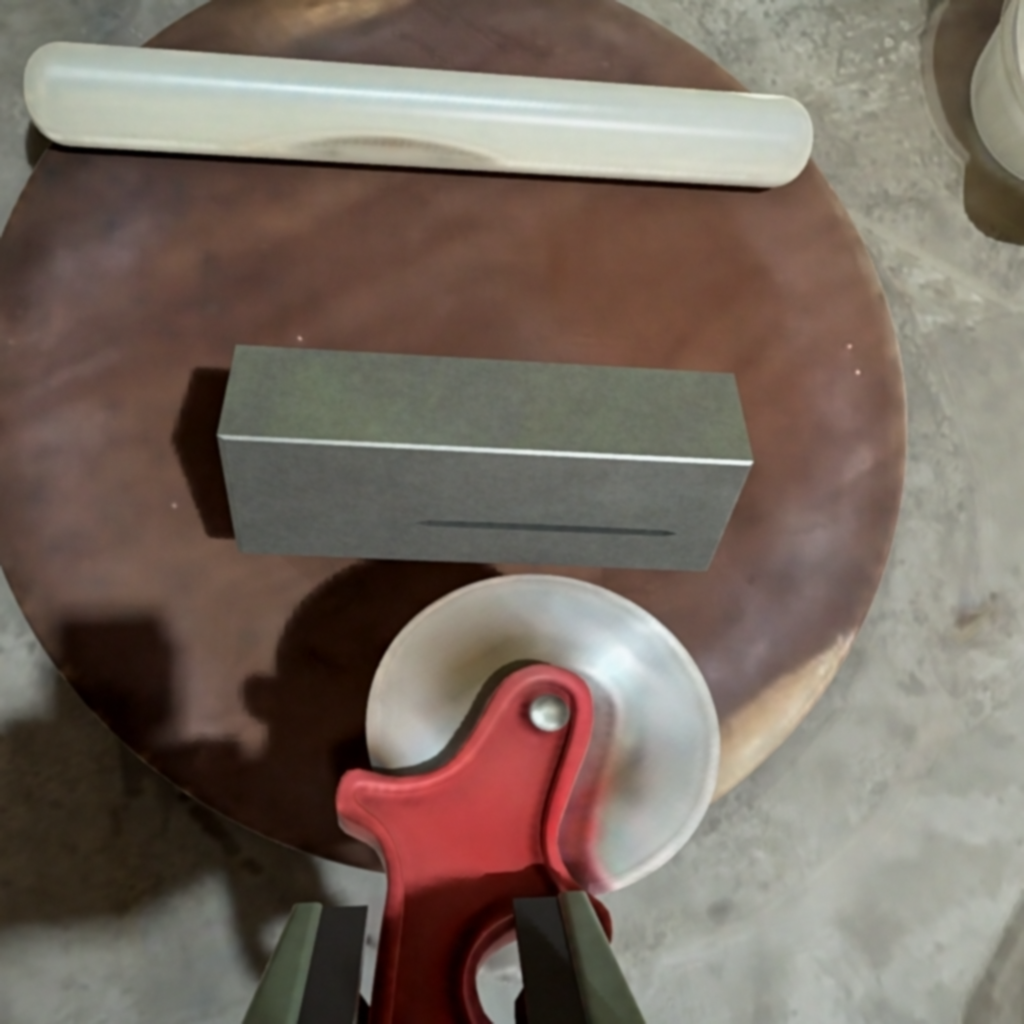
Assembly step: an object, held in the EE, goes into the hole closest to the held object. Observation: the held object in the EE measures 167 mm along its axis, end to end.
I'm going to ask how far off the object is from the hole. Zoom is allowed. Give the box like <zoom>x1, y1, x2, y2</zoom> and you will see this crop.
<zoom>160, 290, 790, 920</zoom>
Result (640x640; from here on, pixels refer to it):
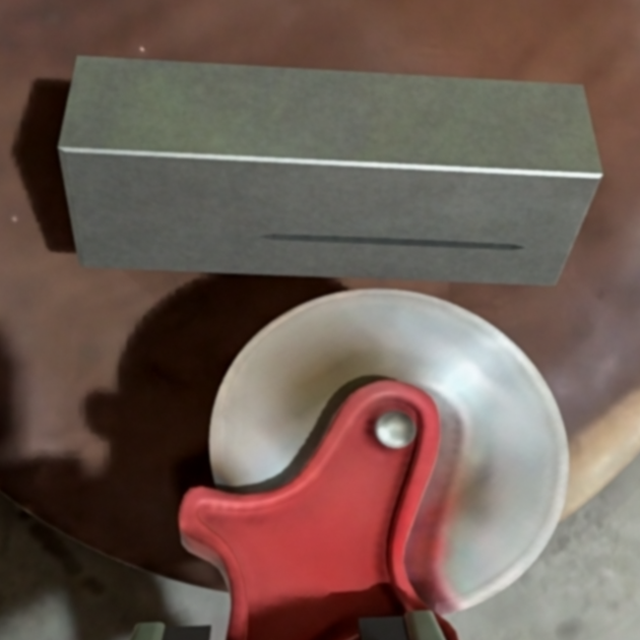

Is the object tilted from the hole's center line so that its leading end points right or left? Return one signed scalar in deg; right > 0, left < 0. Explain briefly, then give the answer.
Leading end at (383, 289)
50 mm back along its center line: (395, 507)
If it were straight, that would be at (394, 507)
The difference has a component of 1.2 px right
At about 5.34 px/mm, that's 1.2 / 5.34 = 0.2 mm
Its rear end leans asin(0.2 / 50) = 0° that way
Answer: 0

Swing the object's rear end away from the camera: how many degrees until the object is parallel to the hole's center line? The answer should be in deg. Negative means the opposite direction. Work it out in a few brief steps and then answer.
If it were straight, the object would be seen about 55° from end-on
It's seen about 55° from end-on
Its rear end leans 55 - 55 = 0°
Answer: 0

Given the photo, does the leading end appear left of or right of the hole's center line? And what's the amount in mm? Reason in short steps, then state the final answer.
Leading end at (383, 289), hole at (393, 241)
Gap along the axis ≈ 13.1 mm
Pushed straight in, it lands at (381, 241)
Its miss has a component of 12.2 px left
Scale that way ≈ 4.45 px/mm
Offset = 12.2 / 4.45 = 2.7 mm
Answer: left, 2.7 mm

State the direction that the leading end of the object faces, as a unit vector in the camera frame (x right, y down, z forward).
[-0.03, -0.78, 0.63]

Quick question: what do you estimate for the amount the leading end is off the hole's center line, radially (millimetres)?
2.7 mm
